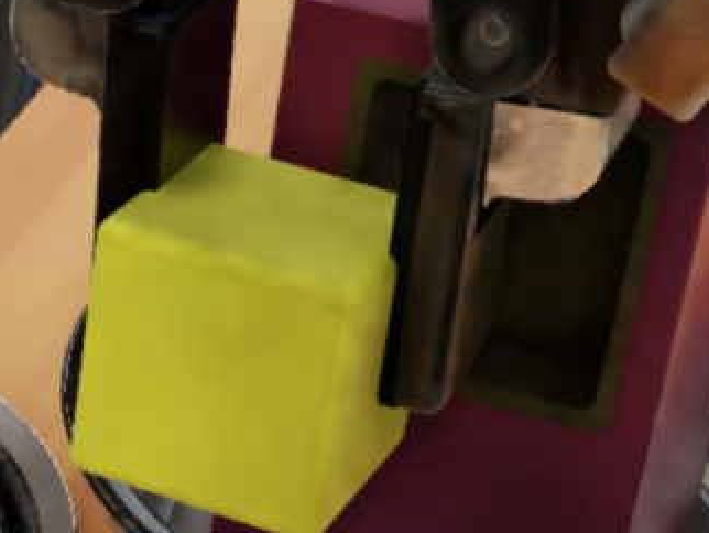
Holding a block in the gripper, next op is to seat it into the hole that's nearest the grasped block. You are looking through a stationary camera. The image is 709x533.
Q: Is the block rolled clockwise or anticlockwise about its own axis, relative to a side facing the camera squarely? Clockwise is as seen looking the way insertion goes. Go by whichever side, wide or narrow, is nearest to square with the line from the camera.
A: anticlockwise
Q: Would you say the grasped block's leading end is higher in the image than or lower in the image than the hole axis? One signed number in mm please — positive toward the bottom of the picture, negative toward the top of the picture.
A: 4.9
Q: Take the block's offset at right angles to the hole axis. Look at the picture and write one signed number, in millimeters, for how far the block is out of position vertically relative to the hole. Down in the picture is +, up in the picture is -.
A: +4.9 mm
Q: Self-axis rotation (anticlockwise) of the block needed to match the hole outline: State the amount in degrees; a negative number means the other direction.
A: 1.5
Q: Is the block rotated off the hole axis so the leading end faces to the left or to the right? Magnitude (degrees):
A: right, 1.7°
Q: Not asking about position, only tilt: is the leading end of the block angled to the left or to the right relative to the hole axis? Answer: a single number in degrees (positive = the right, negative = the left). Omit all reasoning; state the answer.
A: 1.7
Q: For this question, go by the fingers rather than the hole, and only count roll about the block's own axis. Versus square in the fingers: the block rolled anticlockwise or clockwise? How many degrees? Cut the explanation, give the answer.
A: clockwise, 1.3°
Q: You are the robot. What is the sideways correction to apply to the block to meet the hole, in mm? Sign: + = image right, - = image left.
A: +17.7 mm
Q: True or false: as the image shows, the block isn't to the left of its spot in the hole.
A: False
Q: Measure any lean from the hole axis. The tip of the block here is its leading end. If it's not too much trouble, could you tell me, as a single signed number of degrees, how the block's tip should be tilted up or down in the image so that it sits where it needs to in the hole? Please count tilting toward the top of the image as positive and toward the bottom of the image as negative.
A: -4.7°
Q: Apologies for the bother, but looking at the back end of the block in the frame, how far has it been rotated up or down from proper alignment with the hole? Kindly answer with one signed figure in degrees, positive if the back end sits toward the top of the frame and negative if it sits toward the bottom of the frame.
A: -4.7°
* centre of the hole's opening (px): [484, 246]
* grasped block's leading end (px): [305, 290]
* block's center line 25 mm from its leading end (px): [220, 372]
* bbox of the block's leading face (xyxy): [171, 135, 452, 442]
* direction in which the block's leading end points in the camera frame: [0.44, -0.42, 0.80]
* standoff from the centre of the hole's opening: 9.1 mm
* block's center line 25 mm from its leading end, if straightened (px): [227, 354]
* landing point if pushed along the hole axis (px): [331, 269]
